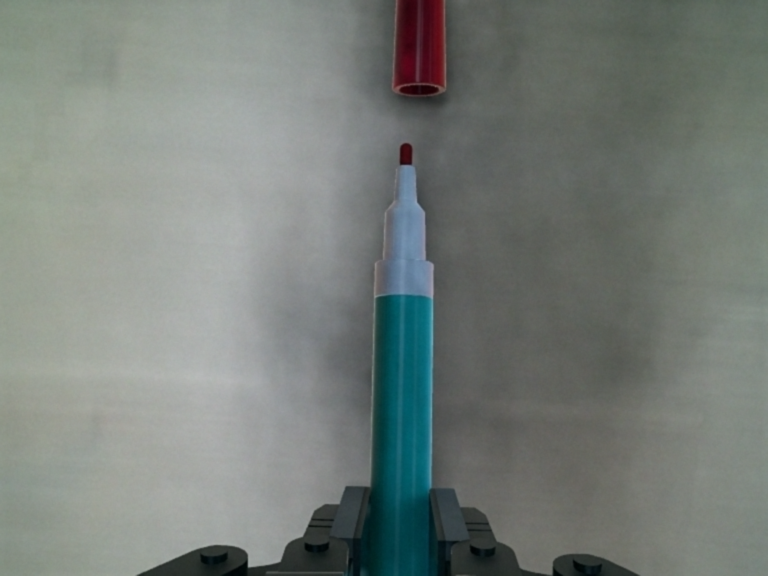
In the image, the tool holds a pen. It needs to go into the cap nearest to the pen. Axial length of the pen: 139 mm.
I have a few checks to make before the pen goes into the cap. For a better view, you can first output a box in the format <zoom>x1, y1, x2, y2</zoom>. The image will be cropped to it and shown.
<zoom>200, 0, 530, 330</zoom>
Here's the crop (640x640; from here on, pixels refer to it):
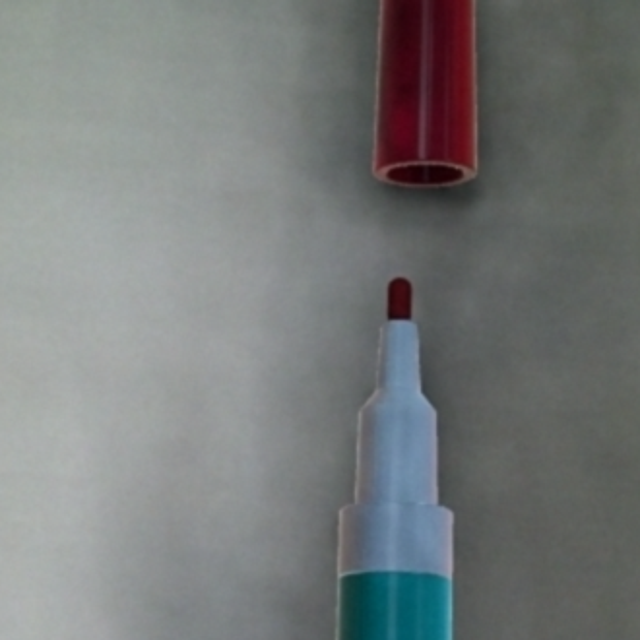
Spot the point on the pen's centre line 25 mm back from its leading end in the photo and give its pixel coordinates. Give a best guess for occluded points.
(397, 447)
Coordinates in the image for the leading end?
(400, 278)
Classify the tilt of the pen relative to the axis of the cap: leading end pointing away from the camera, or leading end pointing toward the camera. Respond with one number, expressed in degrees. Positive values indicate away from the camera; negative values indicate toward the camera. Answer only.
+12
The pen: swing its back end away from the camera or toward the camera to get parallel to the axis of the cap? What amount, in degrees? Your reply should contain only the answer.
12° away
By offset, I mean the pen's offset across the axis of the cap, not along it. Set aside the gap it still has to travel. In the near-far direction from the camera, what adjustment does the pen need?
Move it farther from the camera.
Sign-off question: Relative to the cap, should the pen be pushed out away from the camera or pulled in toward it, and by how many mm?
Out away from the camera, 22 mm
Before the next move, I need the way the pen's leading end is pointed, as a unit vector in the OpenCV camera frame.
[0.02, -0.99, 0.14]
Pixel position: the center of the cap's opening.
(424, 174)
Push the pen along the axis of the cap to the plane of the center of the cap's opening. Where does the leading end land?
(402, 135)
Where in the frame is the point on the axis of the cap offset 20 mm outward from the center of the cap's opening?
(422, 299)
